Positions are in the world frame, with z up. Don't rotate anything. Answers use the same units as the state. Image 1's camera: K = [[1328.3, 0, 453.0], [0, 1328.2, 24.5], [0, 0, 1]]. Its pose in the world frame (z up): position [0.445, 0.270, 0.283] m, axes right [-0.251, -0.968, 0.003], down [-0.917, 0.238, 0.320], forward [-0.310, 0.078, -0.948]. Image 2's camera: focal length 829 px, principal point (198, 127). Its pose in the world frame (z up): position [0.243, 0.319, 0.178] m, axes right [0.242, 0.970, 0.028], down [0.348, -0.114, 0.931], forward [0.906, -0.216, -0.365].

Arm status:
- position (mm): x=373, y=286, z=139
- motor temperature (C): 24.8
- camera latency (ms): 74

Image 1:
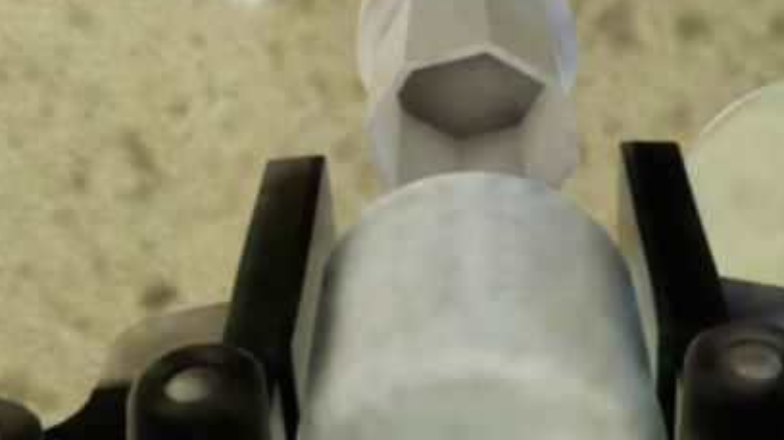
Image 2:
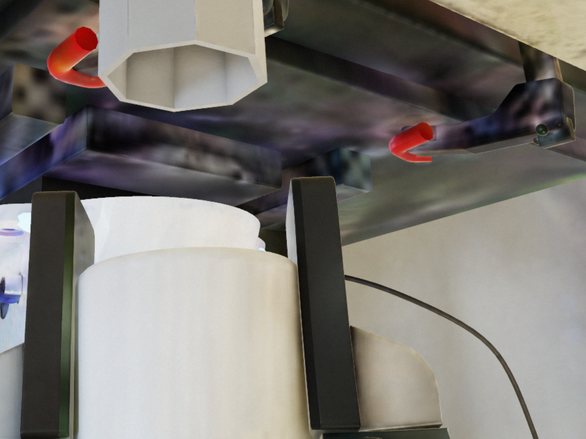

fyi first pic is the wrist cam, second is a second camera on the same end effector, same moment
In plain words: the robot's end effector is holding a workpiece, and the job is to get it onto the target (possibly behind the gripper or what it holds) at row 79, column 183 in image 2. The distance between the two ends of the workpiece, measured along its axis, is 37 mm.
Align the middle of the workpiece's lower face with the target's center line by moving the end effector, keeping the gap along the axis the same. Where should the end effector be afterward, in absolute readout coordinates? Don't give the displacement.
x=377, y=285, z=139

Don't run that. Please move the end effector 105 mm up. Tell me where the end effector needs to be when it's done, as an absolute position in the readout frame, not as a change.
x=373, y=286, z=244
